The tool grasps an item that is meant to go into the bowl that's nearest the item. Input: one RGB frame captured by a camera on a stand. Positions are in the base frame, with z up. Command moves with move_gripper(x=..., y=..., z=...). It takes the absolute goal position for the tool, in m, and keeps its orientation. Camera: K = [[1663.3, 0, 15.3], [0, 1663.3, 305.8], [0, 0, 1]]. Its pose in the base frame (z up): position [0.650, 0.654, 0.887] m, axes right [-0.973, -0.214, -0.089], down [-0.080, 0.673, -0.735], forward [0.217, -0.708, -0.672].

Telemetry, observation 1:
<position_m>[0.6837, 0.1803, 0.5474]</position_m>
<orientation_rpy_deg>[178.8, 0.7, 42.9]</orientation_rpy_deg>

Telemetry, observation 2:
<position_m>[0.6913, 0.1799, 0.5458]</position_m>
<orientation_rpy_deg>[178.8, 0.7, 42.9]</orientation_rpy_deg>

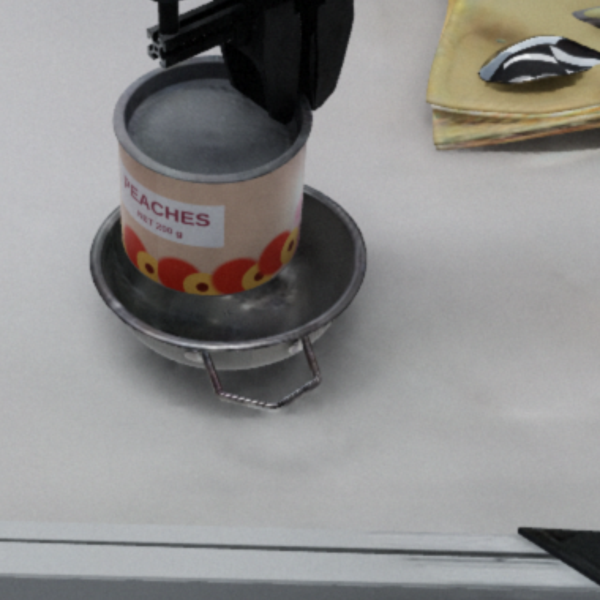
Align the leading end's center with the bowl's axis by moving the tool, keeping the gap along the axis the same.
move_gripper(x=0.6845, y=0.1859, z=0.5458)

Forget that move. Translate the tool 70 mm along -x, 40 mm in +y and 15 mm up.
move_gripper(x=0.6213, y=0.2199, z=0.5608)

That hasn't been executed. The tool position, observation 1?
[0.6837, 0.1803, 0.5474]
